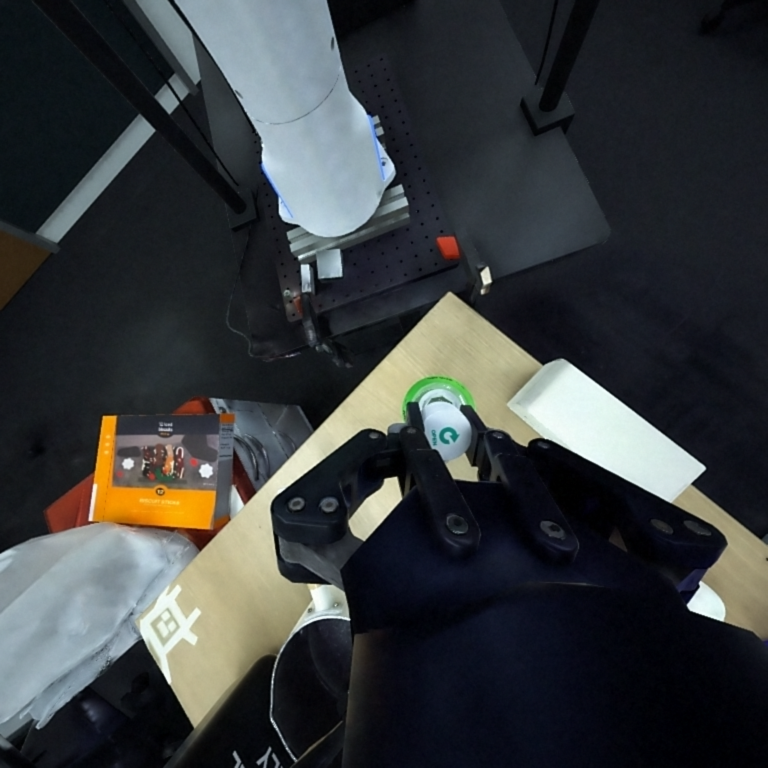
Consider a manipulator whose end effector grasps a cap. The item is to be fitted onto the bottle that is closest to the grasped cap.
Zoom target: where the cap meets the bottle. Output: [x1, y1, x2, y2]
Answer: [370, 370, 500, 500]
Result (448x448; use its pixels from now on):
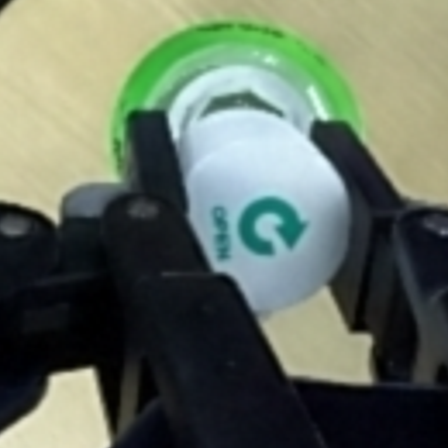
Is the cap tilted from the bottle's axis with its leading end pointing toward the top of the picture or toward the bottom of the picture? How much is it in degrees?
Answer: Up, 16°
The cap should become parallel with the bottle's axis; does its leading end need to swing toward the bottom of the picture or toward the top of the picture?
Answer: Down
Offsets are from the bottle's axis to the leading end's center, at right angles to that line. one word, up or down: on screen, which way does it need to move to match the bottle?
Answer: up
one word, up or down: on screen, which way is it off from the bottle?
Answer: down
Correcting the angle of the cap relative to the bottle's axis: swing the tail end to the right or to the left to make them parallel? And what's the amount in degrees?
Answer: Left, 8°
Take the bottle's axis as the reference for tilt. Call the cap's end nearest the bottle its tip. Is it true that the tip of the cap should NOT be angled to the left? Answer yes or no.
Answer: yes
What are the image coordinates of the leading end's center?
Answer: (238, 187)
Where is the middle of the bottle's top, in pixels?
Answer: (243, 138)
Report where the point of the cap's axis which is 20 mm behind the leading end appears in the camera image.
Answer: (261, 225)
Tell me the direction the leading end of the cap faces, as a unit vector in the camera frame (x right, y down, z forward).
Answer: [0.03, -0.15, 0.99]
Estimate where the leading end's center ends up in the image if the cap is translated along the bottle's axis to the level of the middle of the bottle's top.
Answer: (236, 185)
